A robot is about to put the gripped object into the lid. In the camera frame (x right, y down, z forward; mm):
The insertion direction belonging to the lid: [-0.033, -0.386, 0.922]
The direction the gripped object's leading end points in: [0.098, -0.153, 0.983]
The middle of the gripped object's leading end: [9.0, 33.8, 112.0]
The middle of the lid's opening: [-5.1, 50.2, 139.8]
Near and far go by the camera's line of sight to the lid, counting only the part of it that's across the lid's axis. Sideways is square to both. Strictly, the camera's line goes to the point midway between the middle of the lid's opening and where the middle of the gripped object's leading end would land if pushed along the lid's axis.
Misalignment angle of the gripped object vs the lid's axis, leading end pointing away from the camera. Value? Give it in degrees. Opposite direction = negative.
+14
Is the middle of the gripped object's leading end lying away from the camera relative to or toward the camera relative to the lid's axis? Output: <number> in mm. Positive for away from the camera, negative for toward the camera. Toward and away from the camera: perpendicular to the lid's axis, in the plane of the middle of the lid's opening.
-25
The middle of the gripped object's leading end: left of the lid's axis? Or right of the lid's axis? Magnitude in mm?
Right, 15 mm
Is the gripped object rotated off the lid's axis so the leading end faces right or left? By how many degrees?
Right, 7°
